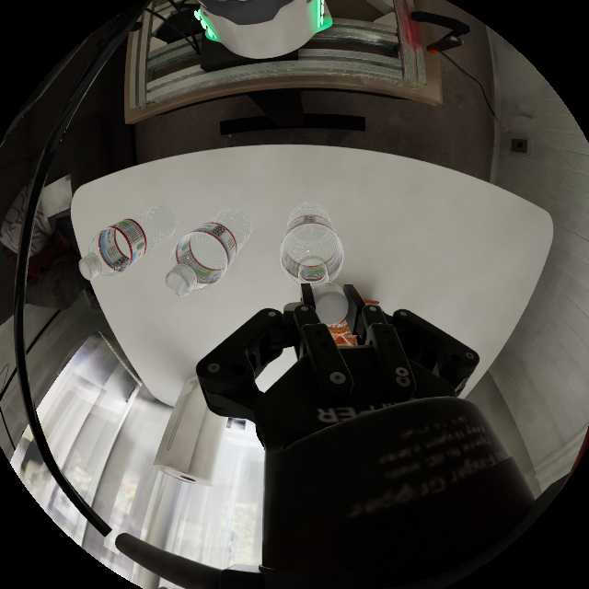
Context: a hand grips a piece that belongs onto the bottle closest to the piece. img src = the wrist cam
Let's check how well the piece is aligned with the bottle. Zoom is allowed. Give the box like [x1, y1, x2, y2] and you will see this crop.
[260, 230, 370, 340]
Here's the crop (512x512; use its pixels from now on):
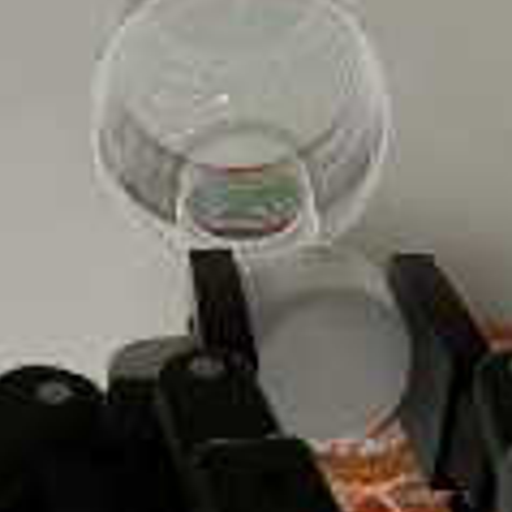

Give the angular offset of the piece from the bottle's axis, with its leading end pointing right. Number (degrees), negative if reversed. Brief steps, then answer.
Leading end at (310, 326)
10 mm back along its center line: (319, 356)
If it were straight, that would be at (314, 362)
The difference has a component of 5.4 px right
At about 6.56 px/mm, that's 5.4 / 6.56 = 0.8 mm
Its rear end leans asin(0.8 / 10) = 5° that way, so its leading end points left
Answer: -5

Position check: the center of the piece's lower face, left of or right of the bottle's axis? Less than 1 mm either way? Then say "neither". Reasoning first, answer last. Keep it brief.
Leading end at (310, 326), bottle at (245, 195)
Gap along the axis ≈ 34.3 mm
Pushed straight on, it lands at (296, 224)
Its miss has a component of 48.3 px right
Scale that way ≈ 5.37 px/mm
Offset = 48.3 / 5.37 = 9.0 mm
Answer: right

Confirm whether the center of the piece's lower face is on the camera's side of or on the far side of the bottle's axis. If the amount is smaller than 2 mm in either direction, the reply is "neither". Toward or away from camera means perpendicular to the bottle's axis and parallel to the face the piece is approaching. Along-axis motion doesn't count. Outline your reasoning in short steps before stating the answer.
Leading end at (310, 326), bottle at (245, 195)
Gap along the axis ≈ 34.3 mm
Pushed straight on, it lands at (296, 224)
Its miss has a component of 34.4 px away from the camera
Scale that way ≈ 4.77 px/mm
Offset = 34.4 / 4.77 = 7.2 mm
Answer: far side

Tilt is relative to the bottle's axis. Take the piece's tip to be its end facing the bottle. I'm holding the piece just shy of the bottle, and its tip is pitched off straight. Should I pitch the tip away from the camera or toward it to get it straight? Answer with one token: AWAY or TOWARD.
TOWARD
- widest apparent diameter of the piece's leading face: 174 px
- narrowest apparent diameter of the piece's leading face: 154 px
